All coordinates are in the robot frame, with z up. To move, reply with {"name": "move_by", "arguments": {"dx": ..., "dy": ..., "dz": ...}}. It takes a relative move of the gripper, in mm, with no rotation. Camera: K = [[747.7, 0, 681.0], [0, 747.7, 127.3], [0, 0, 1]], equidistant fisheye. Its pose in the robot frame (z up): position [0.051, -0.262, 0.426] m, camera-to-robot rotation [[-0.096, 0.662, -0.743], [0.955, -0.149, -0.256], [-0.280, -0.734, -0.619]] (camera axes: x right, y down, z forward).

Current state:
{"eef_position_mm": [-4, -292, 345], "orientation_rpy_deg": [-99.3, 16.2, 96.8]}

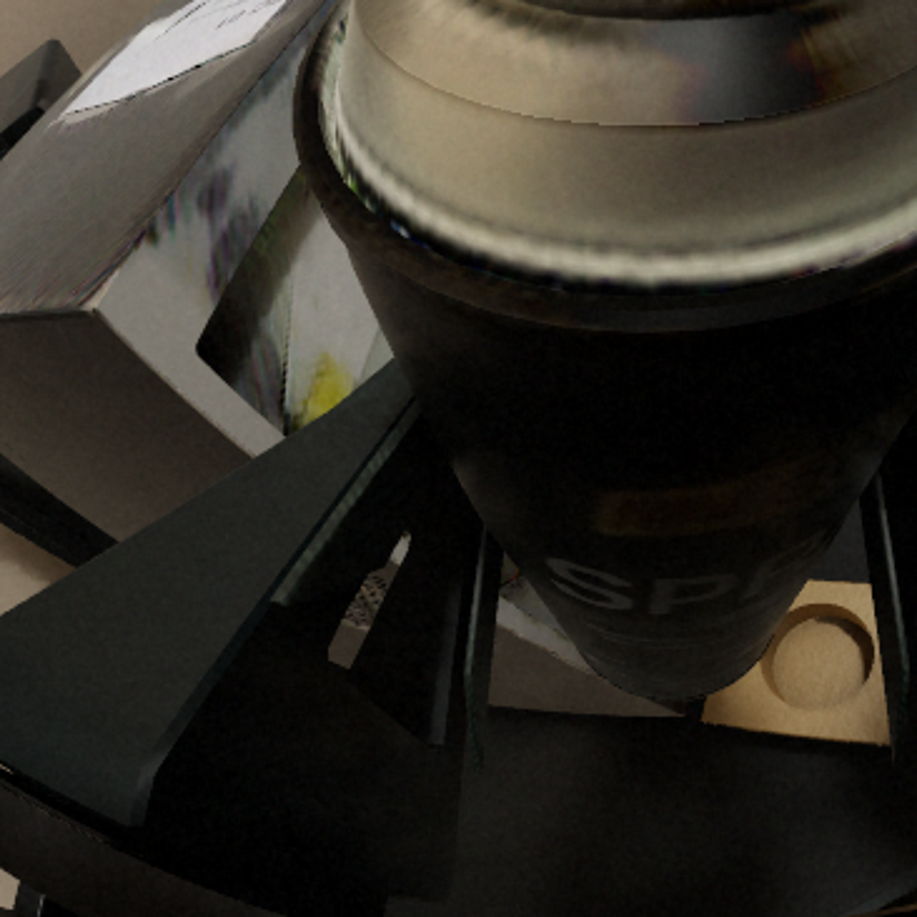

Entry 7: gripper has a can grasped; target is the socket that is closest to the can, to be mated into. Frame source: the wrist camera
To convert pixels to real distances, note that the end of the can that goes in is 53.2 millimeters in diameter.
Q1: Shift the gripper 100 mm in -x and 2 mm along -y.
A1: {"name": "move_by", "arguments": {"dx": -100, "dy": -2, "dz": 0}}

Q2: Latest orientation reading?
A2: [-99.3, 16.2, 96.8]
